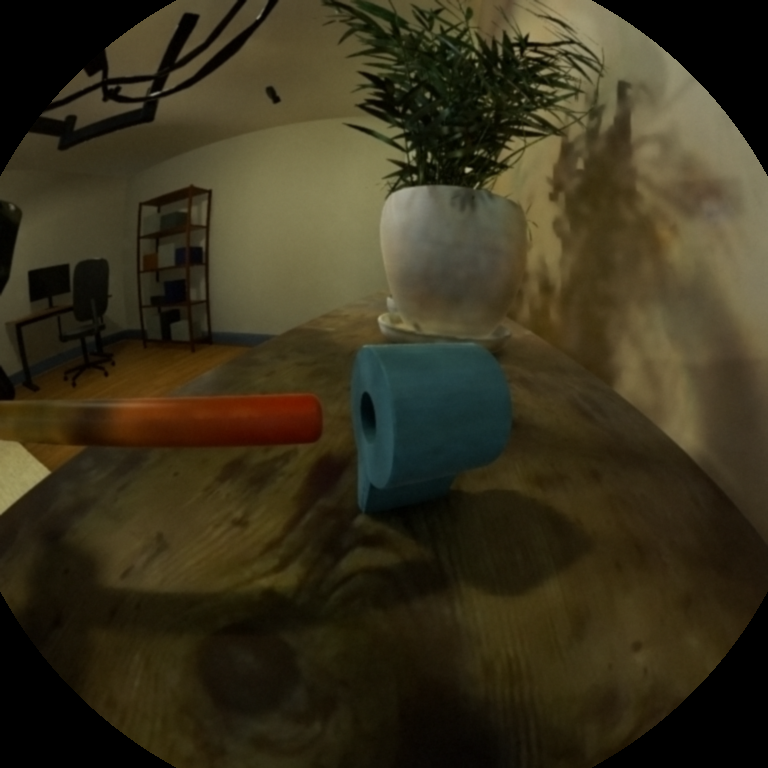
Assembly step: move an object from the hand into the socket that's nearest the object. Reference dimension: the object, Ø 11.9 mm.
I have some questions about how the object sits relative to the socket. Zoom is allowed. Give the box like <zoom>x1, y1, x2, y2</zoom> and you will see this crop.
<zoom>170, 320, 480, 630</zoom>
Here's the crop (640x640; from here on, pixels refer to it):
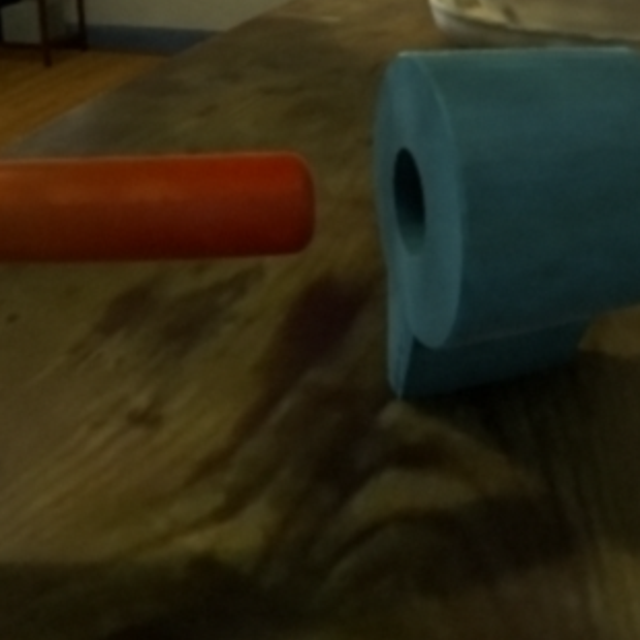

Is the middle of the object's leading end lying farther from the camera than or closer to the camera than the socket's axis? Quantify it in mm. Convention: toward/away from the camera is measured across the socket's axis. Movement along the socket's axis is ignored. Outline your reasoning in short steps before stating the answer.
Leading end at (312, 202), socket at (408, 202)
Gap along the axis ≈ 12.4 mm
Pushed straight in, it lands at (413, 192)
Its miss has a component of 6.5 px closer to the camera
Scale that way ≈ 2.2 px/mm
Offset = 6.5 / 2.2 = 3.0 mm
=> 3.0 mm closer

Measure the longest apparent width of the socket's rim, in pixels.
110

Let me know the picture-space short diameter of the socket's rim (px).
30

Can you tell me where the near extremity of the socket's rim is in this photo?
(424, 201)

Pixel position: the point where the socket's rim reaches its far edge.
(394, 203)

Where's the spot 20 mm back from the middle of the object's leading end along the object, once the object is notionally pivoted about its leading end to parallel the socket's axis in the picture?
(143, 216)
